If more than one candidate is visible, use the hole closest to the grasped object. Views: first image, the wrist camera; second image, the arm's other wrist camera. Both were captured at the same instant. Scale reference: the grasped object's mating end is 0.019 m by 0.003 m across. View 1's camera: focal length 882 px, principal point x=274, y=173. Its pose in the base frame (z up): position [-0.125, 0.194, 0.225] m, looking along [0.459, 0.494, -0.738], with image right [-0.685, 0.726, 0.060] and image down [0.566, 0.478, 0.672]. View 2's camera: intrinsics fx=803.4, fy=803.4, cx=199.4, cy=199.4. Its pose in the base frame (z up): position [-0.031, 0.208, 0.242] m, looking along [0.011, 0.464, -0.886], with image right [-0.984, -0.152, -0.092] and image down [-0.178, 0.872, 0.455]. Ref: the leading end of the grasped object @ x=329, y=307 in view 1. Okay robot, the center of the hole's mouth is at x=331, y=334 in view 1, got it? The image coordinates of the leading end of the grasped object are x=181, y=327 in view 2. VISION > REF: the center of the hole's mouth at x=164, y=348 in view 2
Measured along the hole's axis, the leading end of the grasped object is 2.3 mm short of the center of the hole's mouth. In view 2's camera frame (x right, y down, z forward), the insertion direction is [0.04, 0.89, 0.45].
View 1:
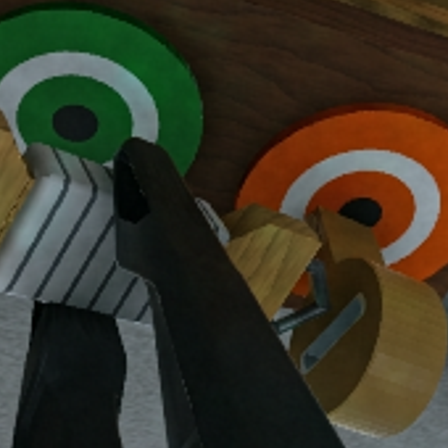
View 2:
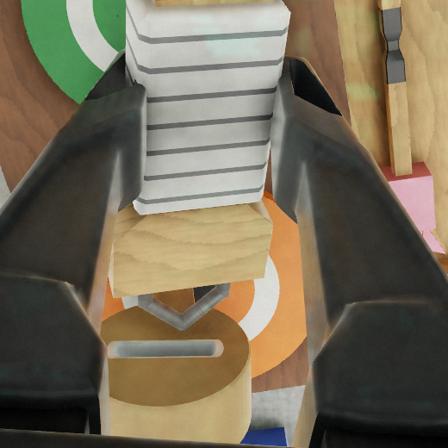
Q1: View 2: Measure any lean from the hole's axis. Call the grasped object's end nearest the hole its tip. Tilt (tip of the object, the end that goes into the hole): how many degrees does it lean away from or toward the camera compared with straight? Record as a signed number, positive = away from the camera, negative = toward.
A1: 13°
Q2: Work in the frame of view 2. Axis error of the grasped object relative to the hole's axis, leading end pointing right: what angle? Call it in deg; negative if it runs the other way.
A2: -5
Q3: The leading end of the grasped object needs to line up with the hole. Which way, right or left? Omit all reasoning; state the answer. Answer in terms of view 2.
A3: left
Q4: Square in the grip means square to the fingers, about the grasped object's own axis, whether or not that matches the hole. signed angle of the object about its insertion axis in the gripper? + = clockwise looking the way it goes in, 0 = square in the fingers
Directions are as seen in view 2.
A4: -16°
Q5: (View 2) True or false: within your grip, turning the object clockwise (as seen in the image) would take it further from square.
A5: False
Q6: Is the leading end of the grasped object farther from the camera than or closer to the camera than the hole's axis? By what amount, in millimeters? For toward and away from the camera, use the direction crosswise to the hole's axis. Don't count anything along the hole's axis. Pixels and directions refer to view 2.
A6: 3.7 mm farther
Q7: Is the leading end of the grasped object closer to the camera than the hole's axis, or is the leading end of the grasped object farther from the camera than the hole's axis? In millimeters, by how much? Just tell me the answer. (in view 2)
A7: 3.7 mm farther
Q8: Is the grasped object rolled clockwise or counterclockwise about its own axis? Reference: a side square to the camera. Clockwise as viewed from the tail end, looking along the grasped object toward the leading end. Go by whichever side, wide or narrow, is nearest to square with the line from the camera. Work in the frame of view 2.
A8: counterclockwise
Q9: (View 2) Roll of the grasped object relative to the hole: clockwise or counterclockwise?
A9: counterclockwise
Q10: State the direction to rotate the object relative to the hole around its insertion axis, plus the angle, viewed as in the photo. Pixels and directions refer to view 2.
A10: clockwise, 16°
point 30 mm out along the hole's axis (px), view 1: x=208, y=290
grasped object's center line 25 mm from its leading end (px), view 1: x=239, y=281
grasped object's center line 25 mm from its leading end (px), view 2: x=188, y=238
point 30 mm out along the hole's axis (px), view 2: x=155, y=220
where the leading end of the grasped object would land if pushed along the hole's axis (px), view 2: x=182, y=336
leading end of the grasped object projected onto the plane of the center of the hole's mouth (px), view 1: x=337, y=310
